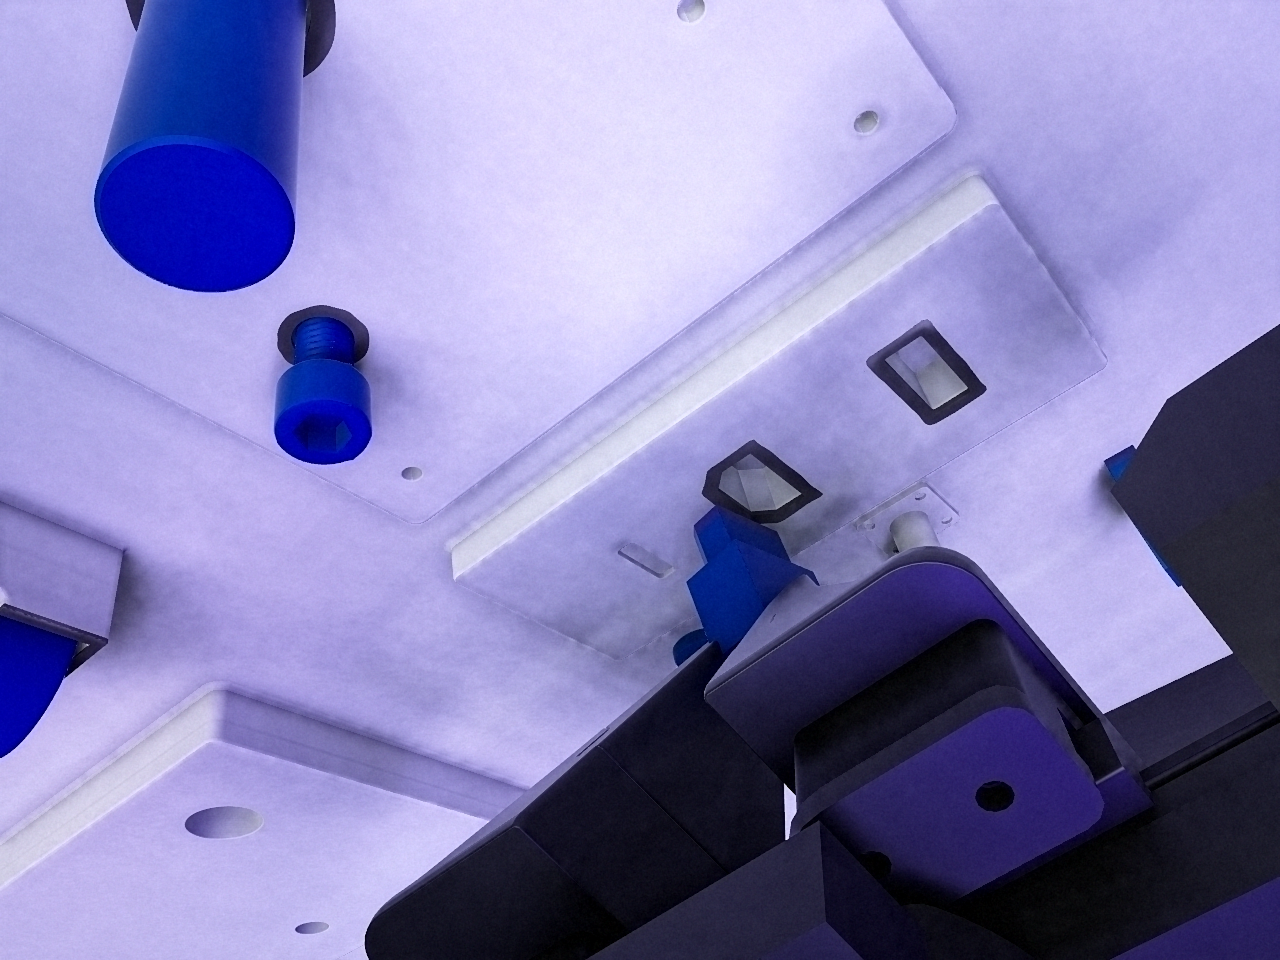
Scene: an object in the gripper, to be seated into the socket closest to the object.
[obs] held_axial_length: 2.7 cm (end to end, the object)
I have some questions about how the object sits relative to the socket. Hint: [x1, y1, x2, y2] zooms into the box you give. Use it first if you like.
[600, 380, 870, 650]
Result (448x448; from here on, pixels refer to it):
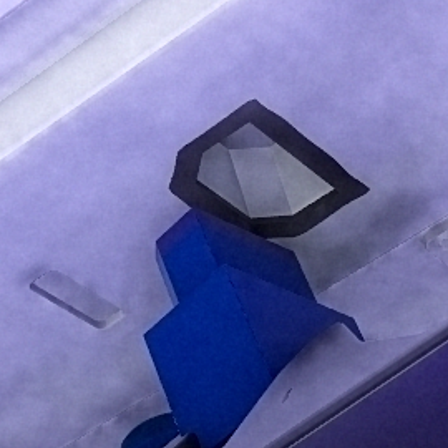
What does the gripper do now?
Tilt the object's back end 5 degrees to the left, pivoting on its leading end. Shift the object 6.7 mm to the right and 2.1 mm away from the viewer. Then guide it straight in.
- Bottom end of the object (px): [219, 252]
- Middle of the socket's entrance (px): [261, 181]
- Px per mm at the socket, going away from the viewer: 5.5
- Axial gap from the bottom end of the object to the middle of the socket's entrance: 9.2 mm
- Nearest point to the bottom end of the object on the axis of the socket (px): [282, 245]
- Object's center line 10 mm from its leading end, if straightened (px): [241, 326]
